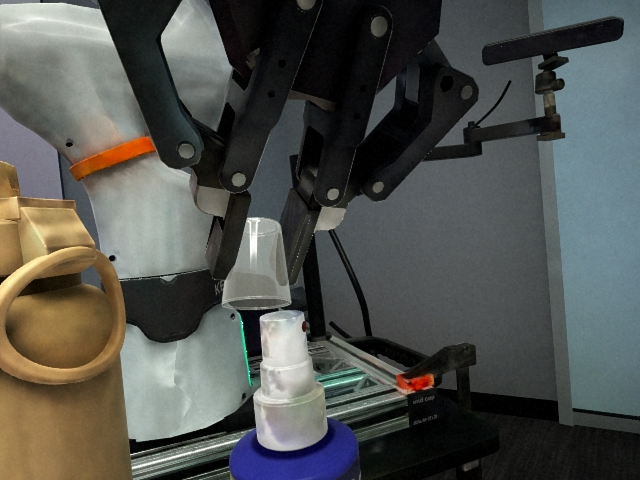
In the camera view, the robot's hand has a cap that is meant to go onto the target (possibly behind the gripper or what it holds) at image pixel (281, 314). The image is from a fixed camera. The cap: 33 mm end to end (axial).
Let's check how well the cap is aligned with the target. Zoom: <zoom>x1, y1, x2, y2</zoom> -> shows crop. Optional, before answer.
<zoom>170, 170, 350, 350</zoom>
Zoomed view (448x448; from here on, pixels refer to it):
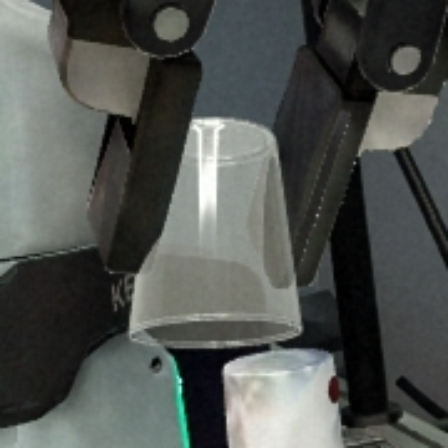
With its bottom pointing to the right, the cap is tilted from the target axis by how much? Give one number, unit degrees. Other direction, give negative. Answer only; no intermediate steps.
-4
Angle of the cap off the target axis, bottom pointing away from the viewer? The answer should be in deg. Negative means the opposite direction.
-19
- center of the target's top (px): (278, 360)
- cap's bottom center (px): (216, 334)
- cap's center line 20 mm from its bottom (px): (215, 213)
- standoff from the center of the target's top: 4.6 mm
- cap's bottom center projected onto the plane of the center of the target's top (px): (219, 363)
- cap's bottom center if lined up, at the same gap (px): (275, 331)
